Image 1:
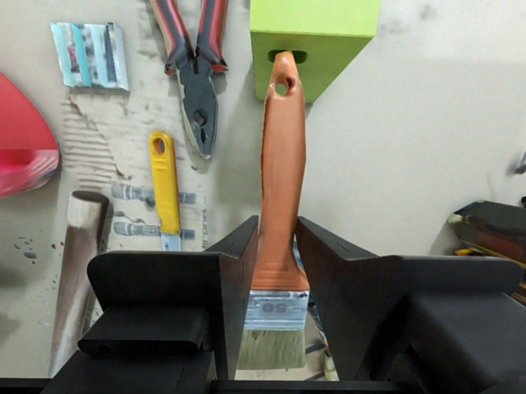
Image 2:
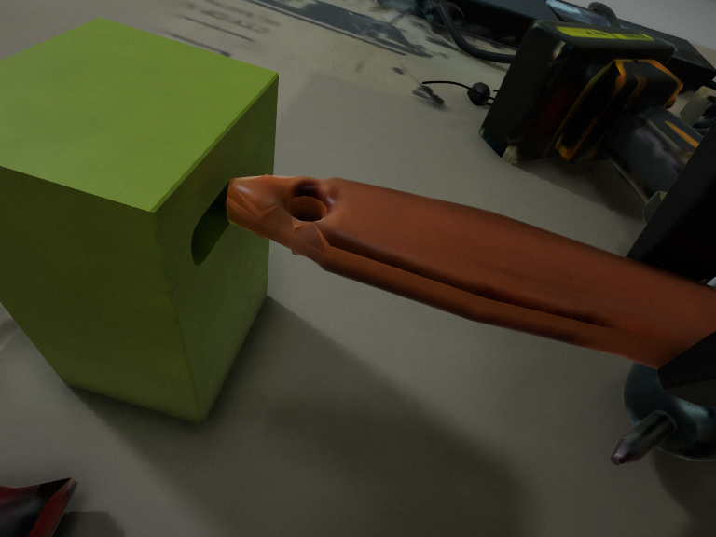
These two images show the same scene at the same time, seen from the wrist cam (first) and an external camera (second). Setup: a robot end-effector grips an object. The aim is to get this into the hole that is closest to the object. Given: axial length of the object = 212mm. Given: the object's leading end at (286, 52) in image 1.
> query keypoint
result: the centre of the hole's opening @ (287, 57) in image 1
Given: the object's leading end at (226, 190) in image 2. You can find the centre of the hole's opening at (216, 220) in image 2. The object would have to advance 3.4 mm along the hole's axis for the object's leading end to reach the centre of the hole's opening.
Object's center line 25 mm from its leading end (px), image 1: (283, 104)
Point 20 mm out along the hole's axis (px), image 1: (284, 95)
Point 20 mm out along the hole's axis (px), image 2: (300, 246)
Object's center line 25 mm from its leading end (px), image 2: (342, 225)
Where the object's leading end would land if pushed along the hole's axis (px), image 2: (210, 185)
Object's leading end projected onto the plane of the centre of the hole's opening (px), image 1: (287, 44)

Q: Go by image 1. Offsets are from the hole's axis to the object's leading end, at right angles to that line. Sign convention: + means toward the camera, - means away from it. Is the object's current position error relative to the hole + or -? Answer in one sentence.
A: The error is +.

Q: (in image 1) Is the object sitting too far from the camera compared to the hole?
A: No

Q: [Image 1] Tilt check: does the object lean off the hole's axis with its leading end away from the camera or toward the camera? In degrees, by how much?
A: 1 deg away

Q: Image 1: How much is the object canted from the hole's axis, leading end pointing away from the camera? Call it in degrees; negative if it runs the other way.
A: 1

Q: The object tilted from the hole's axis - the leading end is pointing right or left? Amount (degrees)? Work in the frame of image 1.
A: 0 deg

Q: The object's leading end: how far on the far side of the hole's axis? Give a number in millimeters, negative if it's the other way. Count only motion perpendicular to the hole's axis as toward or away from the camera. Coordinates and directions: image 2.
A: -9

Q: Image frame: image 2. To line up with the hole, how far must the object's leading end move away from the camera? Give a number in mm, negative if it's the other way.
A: 9

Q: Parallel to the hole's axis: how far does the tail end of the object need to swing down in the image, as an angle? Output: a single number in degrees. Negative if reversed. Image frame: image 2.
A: 0
